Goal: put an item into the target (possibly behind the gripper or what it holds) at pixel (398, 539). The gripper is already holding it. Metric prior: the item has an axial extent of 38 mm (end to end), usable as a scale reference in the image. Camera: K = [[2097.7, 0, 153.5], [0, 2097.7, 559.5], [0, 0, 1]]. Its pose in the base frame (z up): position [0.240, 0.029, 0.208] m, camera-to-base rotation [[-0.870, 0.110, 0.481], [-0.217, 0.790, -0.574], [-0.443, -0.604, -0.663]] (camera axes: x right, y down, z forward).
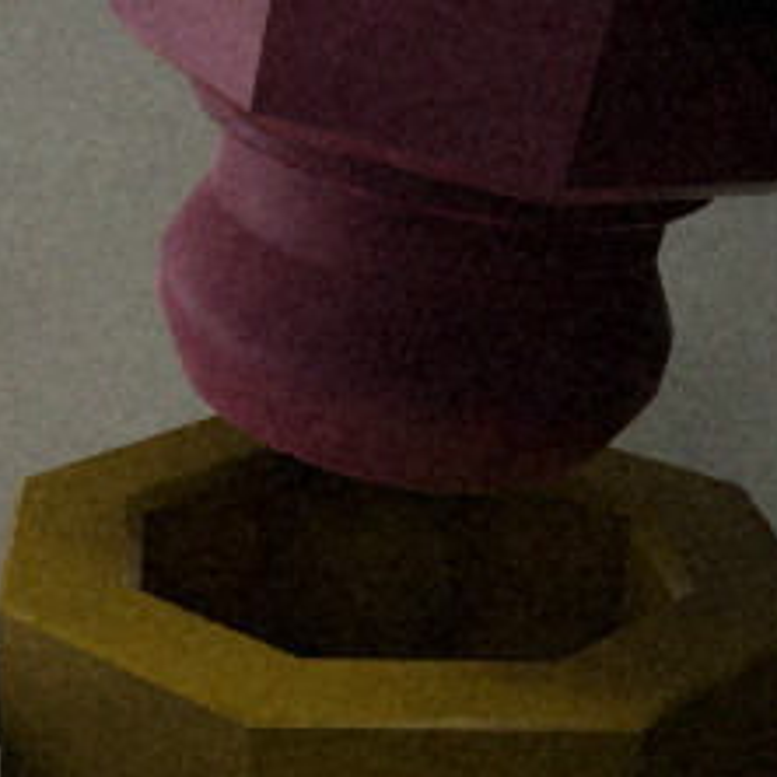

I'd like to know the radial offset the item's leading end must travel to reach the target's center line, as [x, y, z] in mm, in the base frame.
[-0.6, -0.3, -0.4]
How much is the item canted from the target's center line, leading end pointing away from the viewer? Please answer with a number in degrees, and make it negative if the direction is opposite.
6
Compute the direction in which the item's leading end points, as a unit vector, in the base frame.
[0.47, 0.42, -0.78]
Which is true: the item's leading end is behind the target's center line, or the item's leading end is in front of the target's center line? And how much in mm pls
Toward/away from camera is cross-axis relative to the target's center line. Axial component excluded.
0 mm
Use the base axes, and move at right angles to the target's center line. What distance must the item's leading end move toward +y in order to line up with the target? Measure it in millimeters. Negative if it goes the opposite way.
0
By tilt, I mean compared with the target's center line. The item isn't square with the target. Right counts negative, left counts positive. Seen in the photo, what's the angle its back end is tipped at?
-9°
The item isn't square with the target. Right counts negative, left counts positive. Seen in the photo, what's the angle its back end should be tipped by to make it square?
9°
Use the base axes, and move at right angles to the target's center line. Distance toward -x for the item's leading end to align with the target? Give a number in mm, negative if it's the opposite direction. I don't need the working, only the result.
1
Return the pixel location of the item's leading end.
(390, 390)
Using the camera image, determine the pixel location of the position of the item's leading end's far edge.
(399, 304)
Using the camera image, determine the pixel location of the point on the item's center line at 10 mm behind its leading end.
(441, 173)
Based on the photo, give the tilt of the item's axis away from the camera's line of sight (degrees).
66
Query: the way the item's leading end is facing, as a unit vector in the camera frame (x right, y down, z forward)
[-0.15, 0.85, 0.50]
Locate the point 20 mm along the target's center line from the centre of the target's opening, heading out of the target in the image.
(425, 90)
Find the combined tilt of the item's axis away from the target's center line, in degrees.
11
